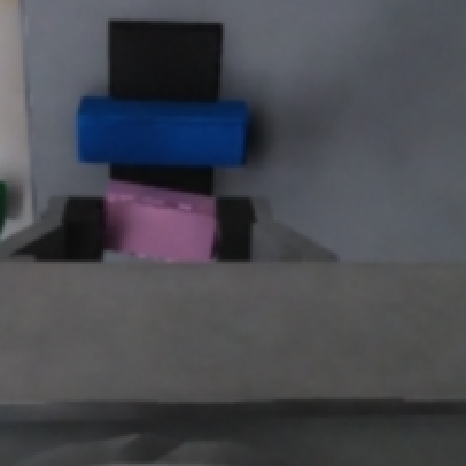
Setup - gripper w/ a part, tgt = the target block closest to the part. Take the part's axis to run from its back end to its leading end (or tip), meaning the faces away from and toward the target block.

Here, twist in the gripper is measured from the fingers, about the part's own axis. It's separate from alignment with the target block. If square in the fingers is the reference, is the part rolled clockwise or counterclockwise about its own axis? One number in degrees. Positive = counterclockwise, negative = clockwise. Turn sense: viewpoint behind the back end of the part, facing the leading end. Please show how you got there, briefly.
Across its leading end, its midline runs from x=104, y=206 to x=214, y=225
Square in the fingers, that would run from x=103, y=215 to x=215, y=216
So it's rolled about 10° clockwise
Answer: -10
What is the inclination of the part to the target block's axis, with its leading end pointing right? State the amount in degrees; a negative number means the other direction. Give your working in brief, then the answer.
Leading end at x=159, y=216
10 mm back along its center line: x=159, y=230
If it were straight, that would be at x=158, y=242
The difference has a component of 0.1 px right
At about 3.69 px/mm, that's 0.1 / 3.69 = 0.0 mm
Its back end leans asin(0.0 / 10) = 0° that way
Answer: 0
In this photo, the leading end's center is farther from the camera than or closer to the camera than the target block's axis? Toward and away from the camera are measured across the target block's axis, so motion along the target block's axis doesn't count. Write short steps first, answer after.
Leading end at x=159, y=216, target block at x=162, y=145
Gap along the axis ≈ 4.0 mm
Pushed straight on, it lands at x=160, y=206
Its miss has a component of 61.2 px farther from the camera
Scale that way ≈ 2.86 px/mm
Offset = 61.2 / 2.86 = 21.4 mm
Answer: farther
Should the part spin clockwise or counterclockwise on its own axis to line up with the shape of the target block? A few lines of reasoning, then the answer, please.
Across its leading end, its midline runs from x=104, y=206 to x=214, y=225
Matched to the target block, that would run from x=103, y=215 to x=215, y=217
So it's rolled about 9° clockwise
Answer: counterclockwise
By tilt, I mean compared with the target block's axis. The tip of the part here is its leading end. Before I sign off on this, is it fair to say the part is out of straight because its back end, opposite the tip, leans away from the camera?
No
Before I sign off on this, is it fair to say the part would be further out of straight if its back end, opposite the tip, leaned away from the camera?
No
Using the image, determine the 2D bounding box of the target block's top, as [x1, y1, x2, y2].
[79, 121, 246, 168]
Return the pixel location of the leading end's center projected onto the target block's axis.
x=162, y=154
